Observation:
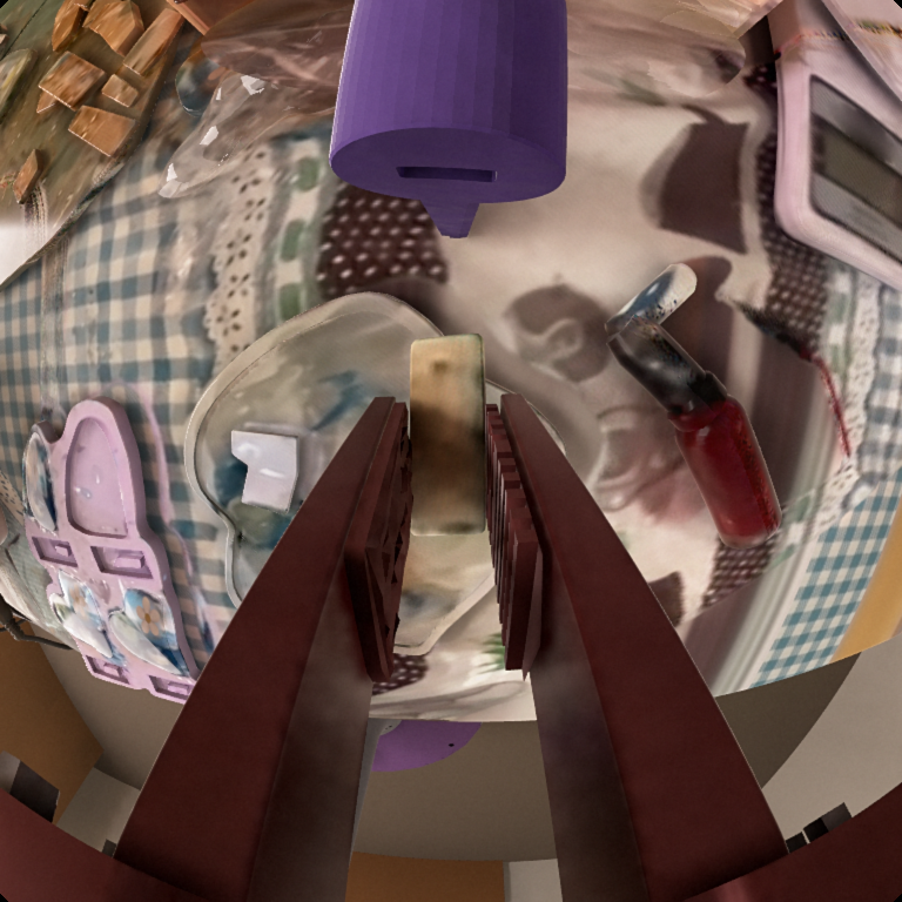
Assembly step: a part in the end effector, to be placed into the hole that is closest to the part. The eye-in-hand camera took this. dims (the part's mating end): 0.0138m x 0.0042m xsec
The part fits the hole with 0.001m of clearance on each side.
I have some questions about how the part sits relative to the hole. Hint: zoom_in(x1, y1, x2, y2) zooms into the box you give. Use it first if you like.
zoom_in(230, 60, 740, 570)
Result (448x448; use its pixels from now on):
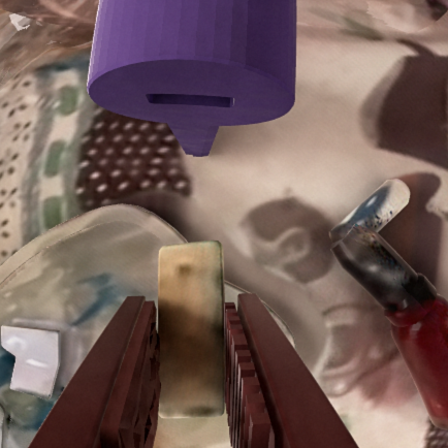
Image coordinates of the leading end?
(191,241)
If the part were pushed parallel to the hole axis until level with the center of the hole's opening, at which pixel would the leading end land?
(200,114)
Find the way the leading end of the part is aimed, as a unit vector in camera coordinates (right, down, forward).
[-0.02, -0.98, -0.18]
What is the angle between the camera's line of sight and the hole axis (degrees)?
71
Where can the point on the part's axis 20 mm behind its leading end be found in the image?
(193,337)
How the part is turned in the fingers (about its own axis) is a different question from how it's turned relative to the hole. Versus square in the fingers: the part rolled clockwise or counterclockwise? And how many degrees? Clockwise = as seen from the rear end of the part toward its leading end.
9° counterclockwise
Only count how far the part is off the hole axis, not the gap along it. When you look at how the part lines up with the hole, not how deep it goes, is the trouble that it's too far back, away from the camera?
Yes
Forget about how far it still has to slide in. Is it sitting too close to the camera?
No
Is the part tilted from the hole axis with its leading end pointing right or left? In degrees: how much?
5° left
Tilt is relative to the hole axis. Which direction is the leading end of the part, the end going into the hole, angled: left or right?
left
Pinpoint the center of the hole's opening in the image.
(190,100)
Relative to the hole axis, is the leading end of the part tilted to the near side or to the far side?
far side
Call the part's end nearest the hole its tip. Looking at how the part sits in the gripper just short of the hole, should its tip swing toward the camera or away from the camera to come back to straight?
Its tip should swing 7° toward the camera.
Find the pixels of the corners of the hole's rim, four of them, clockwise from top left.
(144,93), (235,97), (232,108), (149,104)
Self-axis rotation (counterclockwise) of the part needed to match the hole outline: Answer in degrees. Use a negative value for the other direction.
-8
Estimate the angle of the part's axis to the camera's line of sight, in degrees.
85
